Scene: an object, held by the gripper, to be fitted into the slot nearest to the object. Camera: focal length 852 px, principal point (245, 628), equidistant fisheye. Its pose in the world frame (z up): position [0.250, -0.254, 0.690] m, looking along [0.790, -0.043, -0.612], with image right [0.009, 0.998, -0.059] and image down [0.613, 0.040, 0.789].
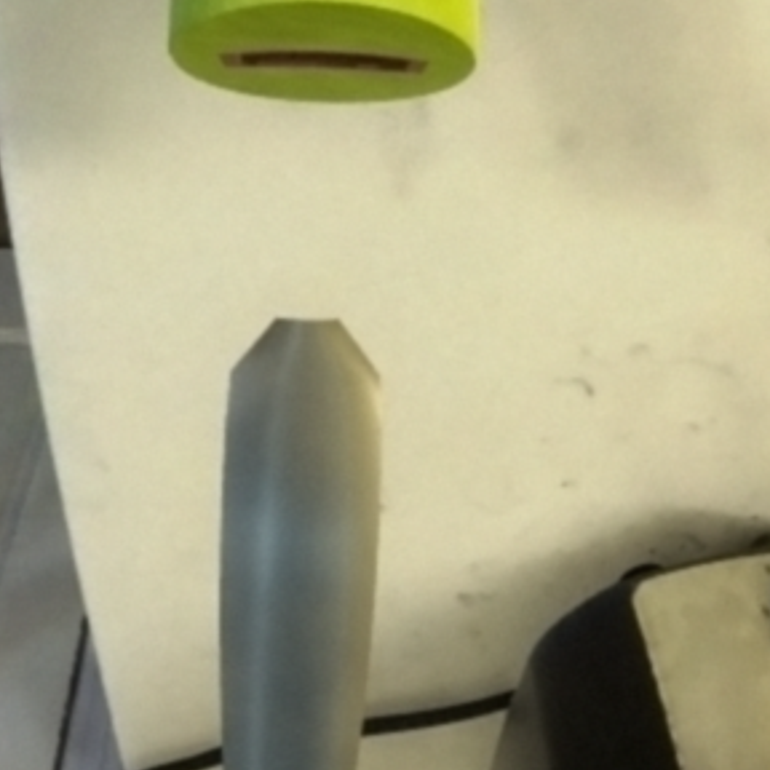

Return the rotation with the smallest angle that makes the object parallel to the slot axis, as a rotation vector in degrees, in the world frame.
[0, 1, 0]
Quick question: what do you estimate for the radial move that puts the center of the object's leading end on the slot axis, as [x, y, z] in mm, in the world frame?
[1.3, 0.9, -2.0]
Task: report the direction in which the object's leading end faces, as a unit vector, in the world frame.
[-0.82, 0.00, -0.58]
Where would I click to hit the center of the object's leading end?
(307, 317)
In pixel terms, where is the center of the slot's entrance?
(323, 59)
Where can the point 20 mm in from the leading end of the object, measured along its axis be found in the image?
(301, 502)
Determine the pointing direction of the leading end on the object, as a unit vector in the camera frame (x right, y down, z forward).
[0.02, -0.96, -0.29]
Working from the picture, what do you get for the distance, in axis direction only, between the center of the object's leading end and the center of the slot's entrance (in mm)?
30.3 mm
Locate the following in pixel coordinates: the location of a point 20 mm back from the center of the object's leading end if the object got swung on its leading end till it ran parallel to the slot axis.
(300, 501)
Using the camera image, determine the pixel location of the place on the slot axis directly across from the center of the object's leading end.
(316, 319)
